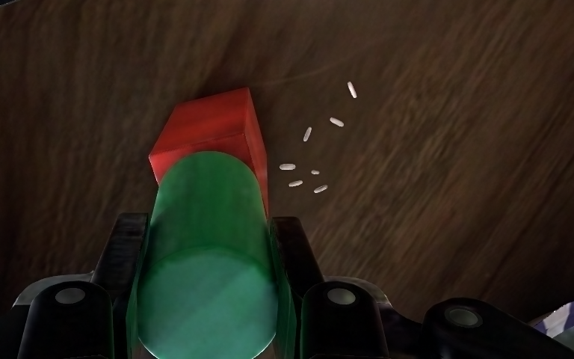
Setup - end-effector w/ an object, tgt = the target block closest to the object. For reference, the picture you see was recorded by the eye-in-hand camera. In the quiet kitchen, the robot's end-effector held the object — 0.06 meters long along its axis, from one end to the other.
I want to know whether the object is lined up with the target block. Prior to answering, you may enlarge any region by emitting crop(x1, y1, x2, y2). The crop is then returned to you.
crop(50, 50, 340, 340)
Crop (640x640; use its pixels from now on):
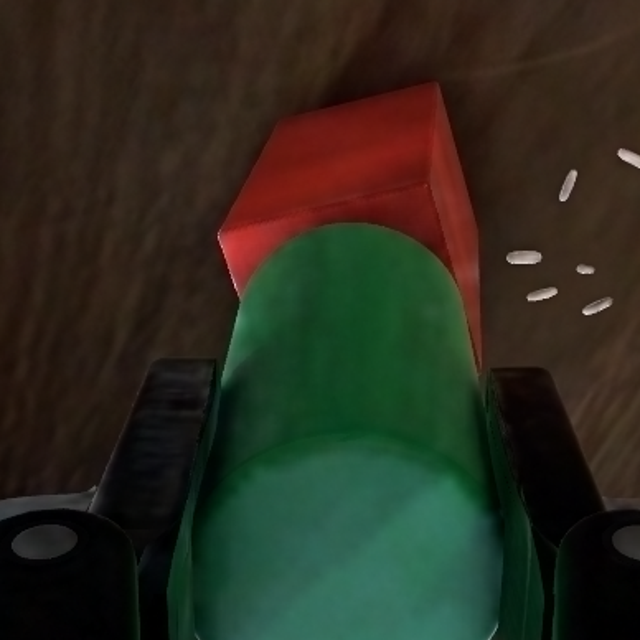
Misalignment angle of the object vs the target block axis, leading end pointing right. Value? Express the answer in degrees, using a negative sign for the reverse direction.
-4
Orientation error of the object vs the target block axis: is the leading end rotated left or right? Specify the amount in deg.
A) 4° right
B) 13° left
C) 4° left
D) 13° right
C
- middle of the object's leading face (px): (352, 324)
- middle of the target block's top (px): (352, 306)
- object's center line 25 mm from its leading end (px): (351, 411)
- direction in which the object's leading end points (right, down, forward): [-0.12, -0.36, 0.93]
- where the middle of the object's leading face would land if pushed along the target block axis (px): (356, 307)
